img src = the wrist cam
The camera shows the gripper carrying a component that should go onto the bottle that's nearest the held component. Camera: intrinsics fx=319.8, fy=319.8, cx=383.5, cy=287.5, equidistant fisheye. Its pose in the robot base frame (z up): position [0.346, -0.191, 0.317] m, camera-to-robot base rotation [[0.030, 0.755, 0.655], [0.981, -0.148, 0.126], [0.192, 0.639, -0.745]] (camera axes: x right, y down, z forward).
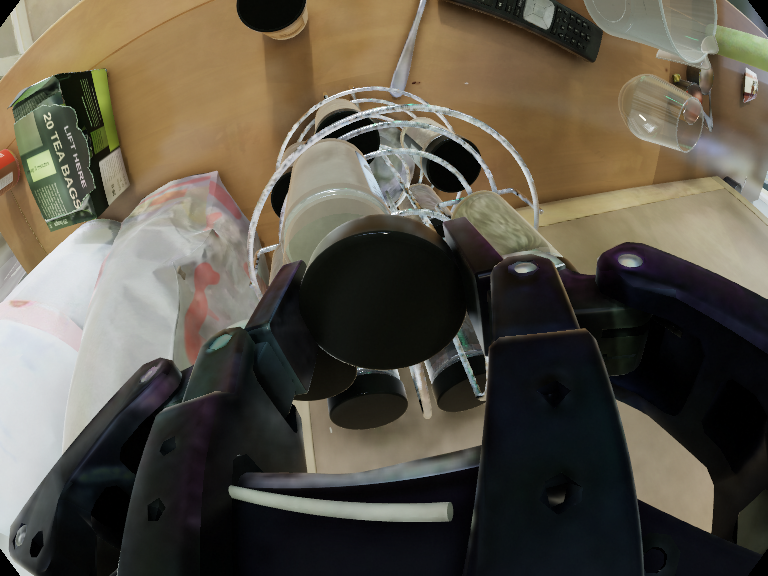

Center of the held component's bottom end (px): (383, 287)
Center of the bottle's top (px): (339, 244)
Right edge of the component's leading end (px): (459, 276)
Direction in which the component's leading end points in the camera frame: [-0.01, -0.54, 0.84]
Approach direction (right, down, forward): [-0.19, -0.64, 0.74]
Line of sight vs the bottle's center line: 32.5°
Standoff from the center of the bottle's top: 28 mm
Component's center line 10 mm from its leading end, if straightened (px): (390, 311)
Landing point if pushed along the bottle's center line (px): (368, 237)
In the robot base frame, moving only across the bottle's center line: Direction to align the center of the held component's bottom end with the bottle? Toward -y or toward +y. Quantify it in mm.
11 mm -y
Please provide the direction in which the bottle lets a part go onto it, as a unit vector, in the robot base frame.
[0.00, 0.00, -1.00]
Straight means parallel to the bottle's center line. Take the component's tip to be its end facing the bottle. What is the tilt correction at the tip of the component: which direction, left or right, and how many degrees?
Left, 9.4°
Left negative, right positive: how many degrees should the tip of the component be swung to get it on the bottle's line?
-9.4°
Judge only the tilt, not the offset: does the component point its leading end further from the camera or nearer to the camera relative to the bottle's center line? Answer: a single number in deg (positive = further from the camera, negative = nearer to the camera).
+9.6
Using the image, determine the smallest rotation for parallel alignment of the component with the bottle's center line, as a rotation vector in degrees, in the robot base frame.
[-10, 9, 0]
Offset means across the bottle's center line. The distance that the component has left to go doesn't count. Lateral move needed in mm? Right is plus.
-11 mm
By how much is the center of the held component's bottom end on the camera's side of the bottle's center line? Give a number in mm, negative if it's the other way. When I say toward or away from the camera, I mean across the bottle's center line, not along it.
0
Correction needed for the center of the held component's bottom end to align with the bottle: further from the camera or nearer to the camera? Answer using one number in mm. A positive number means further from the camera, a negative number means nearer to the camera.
0
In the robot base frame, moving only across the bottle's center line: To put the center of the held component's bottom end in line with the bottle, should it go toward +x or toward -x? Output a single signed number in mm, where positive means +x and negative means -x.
+1
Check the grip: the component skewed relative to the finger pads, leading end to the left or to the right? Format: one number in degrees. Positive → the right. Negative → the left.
+0.9
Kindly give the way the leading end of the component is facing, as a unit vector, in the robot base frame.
[0.15, 0.18, -0.97]
